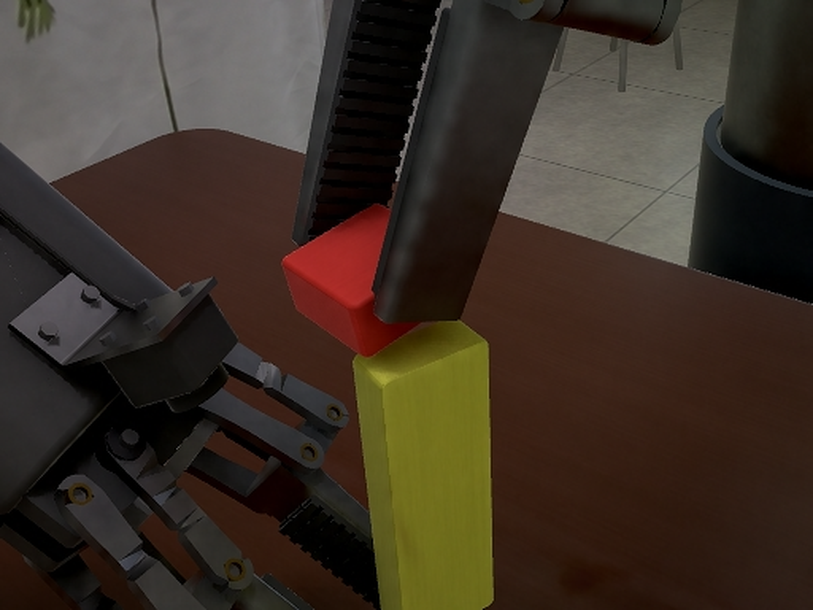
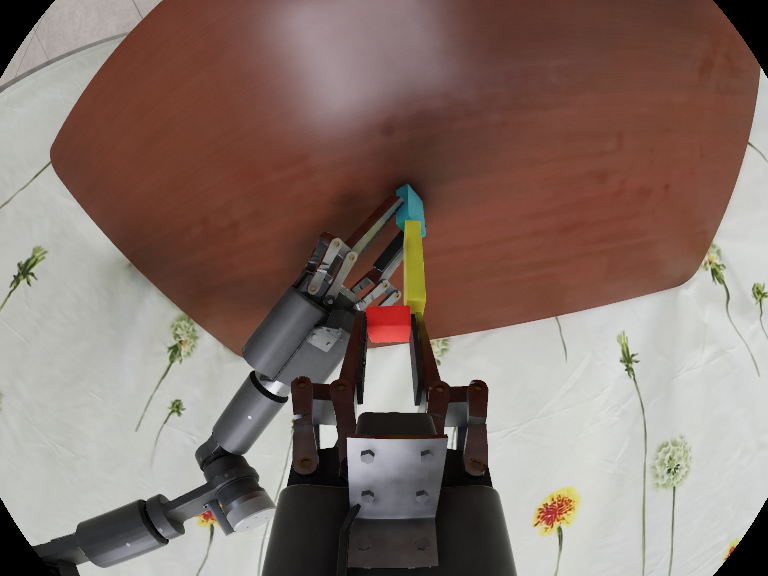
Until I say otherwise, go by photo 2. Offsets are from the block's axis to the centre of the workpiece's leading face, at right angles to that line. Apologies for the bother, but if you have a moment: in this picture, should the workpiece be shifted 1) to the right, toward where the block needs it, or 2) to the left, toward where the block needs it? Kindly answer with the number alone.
1
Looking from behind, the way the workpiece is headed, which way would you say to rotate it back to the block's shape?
Clockwise.
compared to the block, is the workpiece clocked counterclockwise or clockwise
counterclockwise
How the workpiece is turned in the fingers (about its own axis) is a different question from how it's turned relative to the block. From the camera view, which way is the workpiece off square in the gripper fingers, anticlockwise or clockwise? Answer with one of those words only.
anticlockwise
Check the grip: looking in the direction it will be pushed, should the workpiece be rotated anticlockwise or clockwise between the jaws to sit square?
It should be rotated clockwise between the jaws.
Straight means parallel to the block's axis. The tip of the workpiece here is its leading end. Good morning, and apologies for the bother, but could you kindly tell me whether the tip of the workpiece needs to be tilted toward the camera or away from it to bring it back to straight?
Away
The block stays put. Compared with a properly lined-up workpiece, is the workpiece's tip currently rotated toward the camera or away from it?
The tip is rotated 9° toward the camera.
